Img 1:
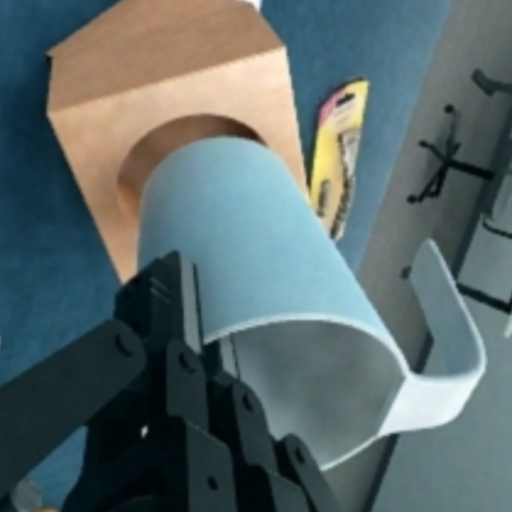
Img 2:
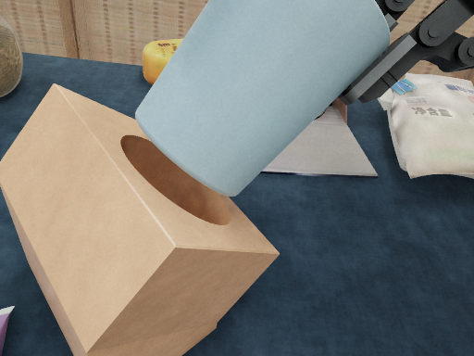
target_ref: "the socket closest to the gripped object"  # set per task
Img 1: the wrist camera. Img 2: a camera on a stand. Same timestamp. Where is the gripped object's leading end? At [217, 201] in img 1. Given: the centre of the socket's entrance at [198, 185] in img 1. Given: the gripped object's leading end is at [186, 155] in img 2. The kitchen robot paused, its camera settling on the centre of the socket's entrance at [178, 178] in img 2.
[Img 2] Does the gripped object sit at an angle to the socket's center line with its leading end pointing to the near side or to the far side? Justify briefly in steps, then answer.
If it were straight, the gripped object would be seen about 77° from end-on
It's seen about 79° from end-on
Its tail end leans 79 - 77 = 2° to the far side, so its leading end points to the near side
So: near side
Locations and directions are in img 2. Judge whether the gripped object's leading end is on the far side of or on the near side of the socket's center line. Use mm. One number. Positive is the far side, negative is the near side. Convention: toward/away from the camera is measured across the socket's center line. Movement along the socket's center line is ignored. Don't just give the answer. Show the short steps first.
Img 2: leading end at [186, 155], socket at [178, 178]
Img 1: leading end at [217, 201], socket at [198, 185]
Let g be the gap along the axis, d the offset away from img 2's camera, and s the offset to the right in img 2
s ≈ -4.3 mm
In img 2 it looks 11.5 mm out along the axis: 0.96 g + 0.28 d = 11.5
In img 1 it looks 6.1 mm across the axis (right is positive): -0.8 d - 0.6 s = 6.1
Solving: g = 13.3 mm, d = -4.4 mm
So: -4.4
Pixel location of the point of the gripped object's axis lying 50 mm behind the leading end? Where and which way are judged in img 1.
[238, 285]
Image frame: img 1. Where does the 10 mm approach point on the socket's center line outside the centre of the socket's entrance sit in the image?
[202, 199]
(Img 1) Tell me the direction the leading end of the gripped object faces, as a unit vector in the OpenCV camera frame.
[-0.17, -0.56, 0.81]
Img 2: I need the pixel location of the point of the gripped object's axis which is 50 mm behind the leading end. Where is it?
[250, 78]
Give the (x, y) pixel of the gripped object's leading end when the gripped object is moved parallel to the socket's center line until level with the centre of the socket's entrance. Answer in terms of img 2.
[170, 175]
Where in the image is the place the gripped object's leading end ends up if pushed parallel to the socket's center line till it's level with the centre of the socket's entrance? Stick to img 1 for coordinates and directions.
[212, 183]
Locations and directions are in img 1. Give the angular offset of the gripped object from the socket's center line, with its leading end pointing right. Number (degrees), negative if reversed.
+2
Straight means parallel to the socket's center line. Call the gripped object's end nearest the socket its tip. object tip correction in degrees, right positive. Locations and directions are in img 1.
-2
